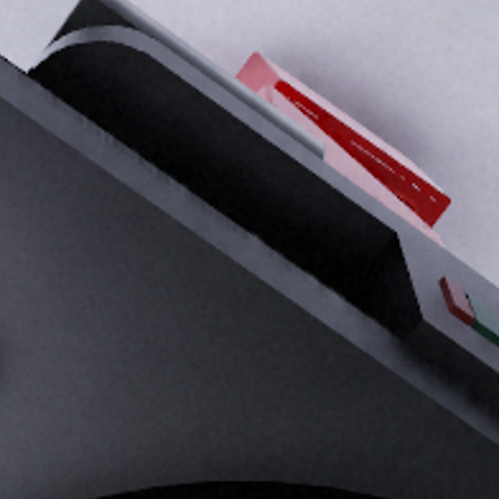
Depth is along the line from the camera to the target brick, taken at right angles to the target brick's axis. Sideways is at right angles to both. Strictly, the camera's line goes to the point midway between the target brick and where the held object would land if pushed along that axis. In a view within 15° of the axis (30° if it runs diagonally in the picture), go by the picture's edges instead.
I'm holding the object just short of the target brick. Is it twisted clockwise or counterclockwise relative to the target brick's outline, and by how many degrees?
Clockwise, 6 degrees.
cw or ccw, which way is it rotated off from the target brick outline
cw
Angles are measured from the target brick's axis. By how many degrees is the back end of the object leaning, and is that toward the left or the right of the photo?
9°, toward the left.
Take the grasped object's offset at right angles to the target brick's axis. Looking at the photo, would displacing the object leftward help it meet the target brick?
No
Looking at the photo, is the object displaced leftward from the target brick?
Yes
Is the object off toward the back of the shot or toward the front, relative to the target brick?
Toward the front
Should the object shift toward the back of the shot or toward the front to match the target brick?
Toward the back
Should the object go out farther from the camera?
Yes
